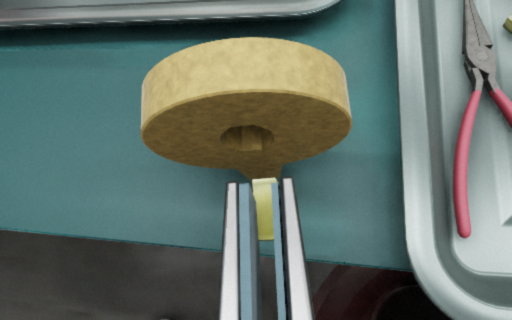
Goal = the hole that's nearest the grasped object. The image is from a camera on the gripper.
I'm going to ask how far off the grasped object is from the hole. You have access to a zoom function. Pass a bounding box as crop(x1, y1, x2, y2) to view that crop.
crop(180, 90, 370, 280)
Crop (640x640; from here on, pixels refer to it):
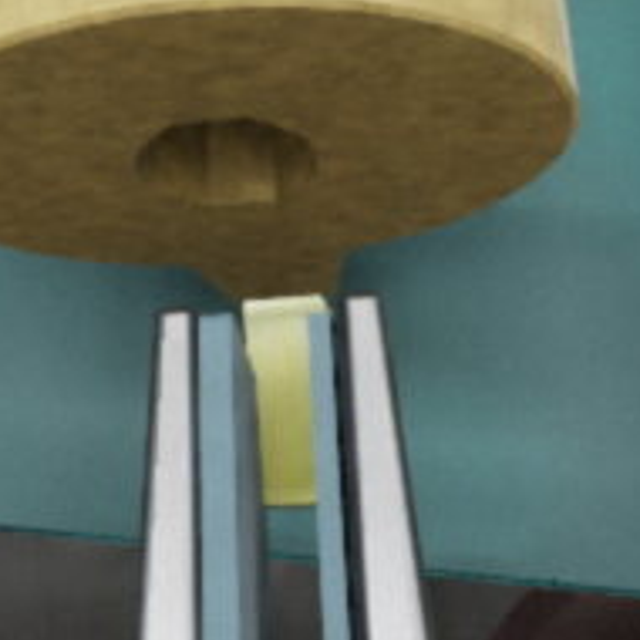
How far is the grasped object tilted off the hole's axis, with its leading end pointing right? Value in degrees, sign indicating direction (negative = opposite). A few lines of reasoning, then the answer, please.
Leading end at (294, 314)
20 mm back along its center line: (307, 502)
If it were straight, that would be at (307, 500)
The difference has a component of 0.4 px right
At about 9.54 px/mm, that's 0.4 / 9.54 = 0.0 mm
Its tail end leans asin(0.0 / 20) = 0° that way
Answer: 0
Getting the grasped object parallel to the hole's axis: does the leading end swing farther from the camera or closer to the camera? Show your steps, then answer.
If it were straight, the grasped object would be seen about 75° from end-on
It's seen about 82° from end-on
Its tail end leans 82 - 75 = 7° farther from the camera, so its leading end points closer to the camera
Answer: Farther
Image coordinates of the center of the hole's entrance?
(227, 165)
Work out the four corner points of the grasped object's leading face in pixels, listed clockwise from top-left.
(242, 300), (321, 293), (338, 327), (271, 332)
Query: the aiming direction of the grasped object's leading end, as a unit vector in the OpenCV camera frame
[-0.07, -0.98, 0.21]
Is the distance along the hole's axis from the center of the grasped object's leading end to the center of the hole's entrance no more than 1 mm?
No
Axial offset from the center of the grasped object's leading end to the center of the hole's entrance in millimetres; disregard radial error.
16.8 mm
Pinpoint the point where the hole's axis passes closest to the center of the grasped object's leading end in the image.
(236, 312)
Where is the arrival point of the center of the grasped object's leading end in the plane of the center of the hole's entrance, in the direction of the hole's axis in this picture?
(283, 169)
